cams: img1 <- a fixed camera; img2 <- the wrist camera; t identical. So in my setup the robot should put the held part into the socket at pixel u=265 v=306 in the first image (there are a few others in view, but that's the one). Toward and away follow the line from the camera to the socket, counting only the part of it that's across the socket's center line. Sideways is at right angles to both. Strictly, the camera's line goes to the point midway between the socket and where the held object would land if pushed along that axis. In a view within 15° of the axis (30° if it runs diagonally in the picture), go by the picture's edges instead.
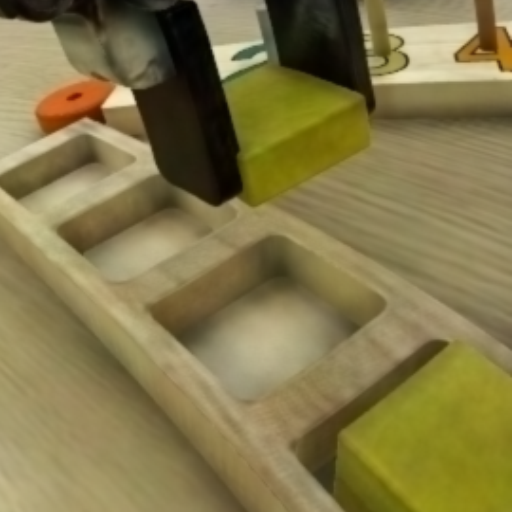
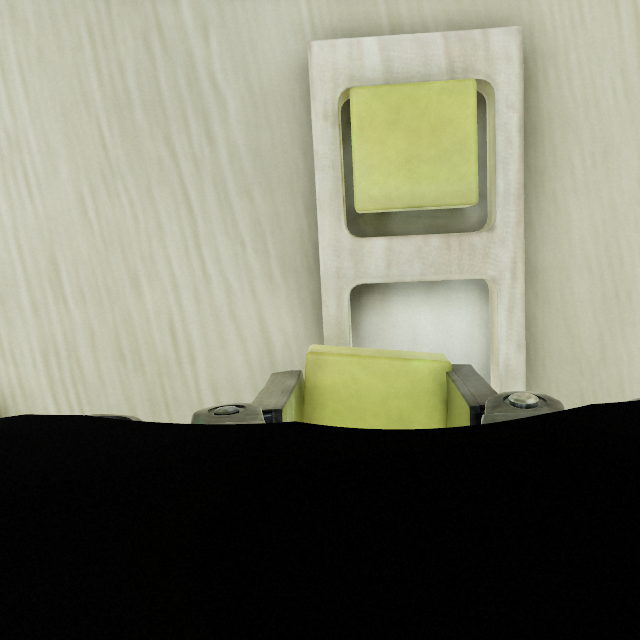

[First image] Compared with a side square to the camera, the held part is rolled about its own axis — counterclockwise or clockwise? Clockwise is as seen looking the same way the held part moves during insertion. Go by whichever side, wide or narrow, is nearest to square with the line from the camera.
counterclockwise
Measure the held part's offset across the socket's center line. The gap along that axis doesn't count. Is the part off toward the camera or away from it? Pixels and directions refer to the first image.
away
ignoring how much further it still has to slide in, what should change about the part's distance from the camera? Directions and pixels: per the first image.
make it closer
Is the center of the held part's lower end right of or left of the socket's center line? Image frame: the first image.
right
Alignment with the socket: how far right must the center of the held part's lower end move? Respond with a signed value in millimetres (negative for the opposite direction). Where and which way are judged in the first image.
-5.9
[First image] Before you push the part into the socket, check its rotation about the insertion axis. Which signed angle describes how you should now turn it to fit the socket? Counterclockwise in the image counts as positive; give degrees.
+6°
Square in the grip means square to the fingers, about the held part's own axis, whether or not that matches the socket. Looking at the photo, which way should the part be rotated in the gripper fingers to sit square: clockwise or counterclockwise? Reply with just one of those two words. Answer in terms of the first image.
counterclockwise
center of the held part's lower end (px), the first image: (270, 151)
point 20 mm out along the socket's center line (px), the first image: (253, 220)
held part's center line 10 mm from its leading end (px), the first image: (260, 105)
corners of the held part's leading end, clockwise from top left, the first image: (173, 157), (282, 104), (374, 147), (252, 212)
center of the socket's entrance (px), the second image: (424, 352)
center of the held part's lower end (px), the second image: (372, 414)
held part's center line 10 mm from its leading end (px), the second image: (373, 427)
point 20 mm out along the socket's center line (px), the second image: (431, 367)
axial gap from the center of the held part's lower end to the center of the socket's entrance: 25.3 mm
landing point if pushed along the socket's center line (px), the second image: (372, 388)
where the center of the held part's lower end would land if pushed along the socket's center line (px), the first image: (286, 256)
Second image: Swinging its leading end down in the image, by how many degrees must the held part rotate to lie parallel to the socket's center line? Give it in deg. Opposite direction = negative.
0
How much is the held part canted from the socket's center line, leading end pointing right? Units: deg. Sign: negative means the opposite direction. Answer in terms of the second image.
-1
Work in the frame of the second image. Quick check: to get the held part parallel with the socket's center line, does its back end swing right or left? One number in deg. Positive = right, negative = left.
-1
